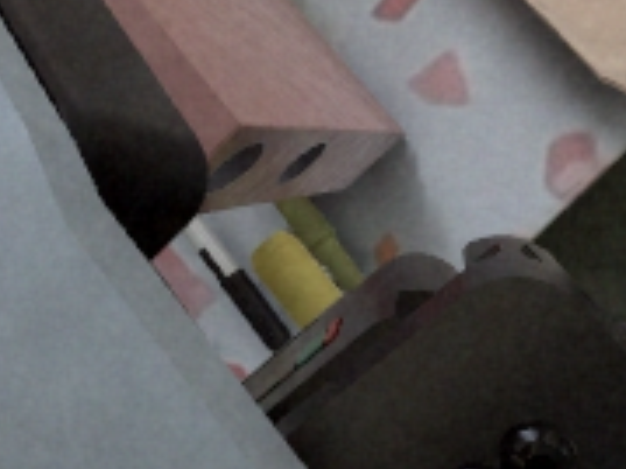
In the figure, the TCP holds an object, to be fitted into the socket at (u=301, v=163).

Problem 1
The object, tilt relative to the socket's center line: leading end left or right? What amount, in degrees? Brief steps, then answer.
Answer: Leading end at [266, 244]
10 mm back along its center line: [293, 277]
If it were straight, that would be at [292, 277]
The difference has a component of 0.8 px right
At about 4.31 px/mm, that's 0.8 / 4.31 = 0.2 mm
Its tail end leans asin(0.2 / 10) = 1° that way, so its leading end points left
So: 1 degree left
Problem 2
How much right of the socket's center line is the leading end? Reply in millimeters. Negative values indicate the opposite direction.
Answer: -18.3
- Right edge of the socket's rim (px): [325, 144]
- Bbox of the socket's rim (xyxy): [278, 143, 325, 183]
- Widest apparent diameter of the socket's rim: 61 px
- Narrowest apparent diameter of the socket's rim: 14 px
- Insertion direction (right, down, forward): [-0.61, -0.77, 0.20]
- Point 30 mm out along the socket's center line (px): [383, 262]
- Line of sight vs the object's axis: 79 degrees
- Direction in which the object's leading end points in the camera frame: [-0.62, -0.76, 0.21]
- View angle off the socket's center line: 76 degrees
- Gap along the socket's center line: 9.8 mm
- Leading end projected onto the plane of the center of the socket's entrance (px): [241, 212]
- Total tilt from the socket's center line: 1 degree
